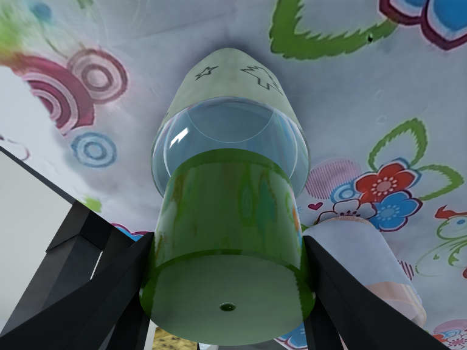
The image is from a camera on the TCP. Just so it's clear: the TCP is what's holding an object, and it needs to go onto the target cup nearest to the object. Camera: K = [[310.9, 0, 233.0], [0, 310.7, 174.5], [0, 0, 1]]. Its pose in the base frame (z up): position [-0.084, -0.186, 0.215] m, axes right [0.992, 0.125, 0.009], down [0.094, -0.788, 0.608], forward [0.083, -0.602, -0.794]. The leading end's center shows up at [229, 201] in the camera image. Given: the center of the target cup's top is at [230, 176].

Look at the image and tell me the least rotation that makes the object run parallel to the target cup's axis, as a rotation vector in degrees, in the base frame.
[-1, 1, 0]
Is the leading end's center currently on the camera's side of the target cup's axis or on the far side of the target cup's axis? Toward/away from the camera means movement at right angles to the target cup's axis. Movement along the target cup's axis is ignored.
Far side
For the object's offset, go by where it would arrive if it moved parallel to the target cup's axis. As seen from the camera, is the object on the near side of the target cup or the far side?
far
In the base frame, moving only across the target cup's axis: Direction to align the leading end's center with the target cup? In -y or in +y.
+y
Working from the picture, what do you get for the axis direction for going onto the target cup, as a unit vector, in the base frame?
[0.00, 0.00, -1.00]
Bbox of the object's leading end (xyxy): [165, 148, 293, 243]
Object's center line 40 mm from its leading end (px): [227, 290]
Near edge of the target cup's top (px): [230, 105]
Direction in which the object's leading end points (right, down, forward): [0.00, -0.62, 0.79]
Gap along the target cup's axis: 7.6 mm
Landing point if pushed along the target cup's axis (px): [229, 189]
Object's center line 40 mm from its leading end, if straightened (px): [229, 289]
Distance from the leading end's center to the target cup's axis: 7.0 mm
